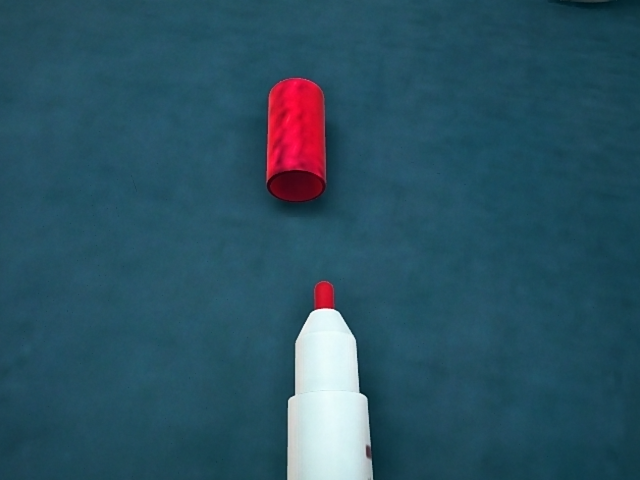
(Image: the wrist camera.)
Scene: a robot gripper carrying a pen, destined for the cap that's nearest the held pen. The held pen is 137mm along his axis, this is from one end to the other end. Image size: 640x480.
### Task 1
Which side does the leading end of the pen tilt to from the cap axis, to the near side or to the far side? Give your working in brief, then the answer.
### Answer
If it were straight, the pen would be seen about 68° from end-on
It's seen about 63° from end-on
Its tail end leans 68 - 63 = 5° to the near side, so its leading end points to the far side
Answer: far side

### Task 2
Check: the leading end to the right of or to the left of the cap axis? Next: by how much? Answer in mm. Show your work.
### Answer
Leading end at (323, 283), cap at (296, 187)
Gap along the axis ≈ 31.8 mm
Pushed straight in, it lands at (320, 159)
Its miss has a component of 24.4 px right
Scale that way ≈ 3.99 px/mm
Offset = 24.4 / 3.99 = 6.1 mm
Answer: 6.1 mm right

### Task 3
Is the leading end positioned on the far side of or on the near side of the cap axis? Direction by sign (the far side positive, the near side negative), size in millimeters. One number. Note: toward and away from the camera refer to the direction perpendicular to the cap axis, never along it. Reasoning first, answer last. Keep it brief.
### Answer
Leading end at (323, 283), cap at (296, 187)
Gap along the axis ≈ 31.8 mm
Pushed straight in, it lands at (320, 159)
Its miss has a component of 27.9 px to the near side
Scale that way ≈ 2.29 px/mm
Offset = 27.9 / 2.29 = 12.2 mm
Answer: -12.2
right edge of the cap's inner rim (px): (322, 187)
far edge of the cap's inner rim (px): (297, 201)
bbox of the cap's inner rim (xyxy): [270, 172, 322, 201]
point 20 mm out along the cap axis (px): (296, 256)
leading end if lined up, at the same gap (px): (296, 303)
